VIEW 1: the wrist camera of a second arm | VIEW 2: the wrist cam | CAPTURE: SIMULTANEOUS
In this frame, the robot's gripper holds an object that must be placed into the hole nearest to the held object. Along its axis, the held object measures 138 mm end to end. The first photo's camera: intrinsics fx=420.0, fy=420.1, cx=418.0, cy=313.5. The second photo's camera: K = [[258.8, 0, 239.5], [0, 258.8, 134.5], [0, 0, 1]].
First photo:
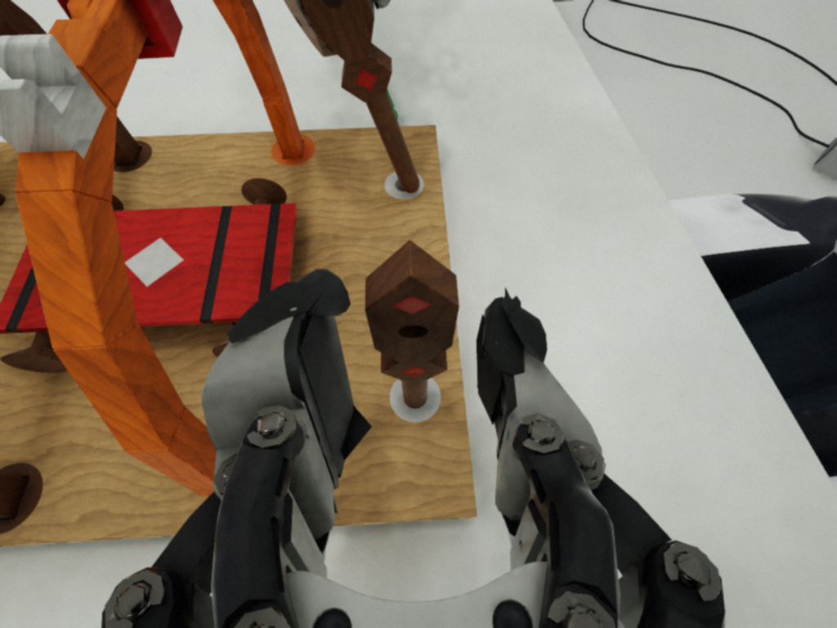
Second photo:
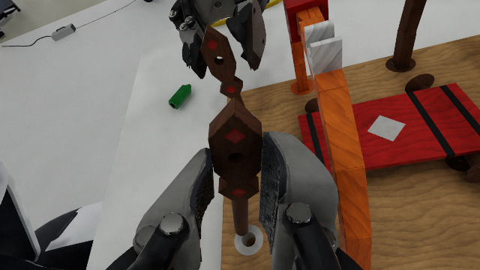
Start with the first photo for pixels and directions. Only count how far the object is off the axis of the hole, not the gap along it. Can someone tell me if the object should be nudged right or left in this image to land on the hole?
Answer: It should be nudged left.
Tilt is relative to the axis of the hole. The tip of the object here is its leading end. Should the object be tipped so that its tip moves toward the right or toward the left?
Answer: Its tip should move toward the left.
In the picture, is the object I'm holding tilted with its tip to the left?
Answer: No
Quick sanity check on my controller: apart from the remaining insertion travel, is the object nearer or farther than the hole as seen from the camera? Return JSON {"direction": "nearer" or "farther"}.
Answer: {"direction": "nearer"}
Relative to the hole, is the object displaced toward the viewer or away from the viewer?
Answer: Toward the viewer
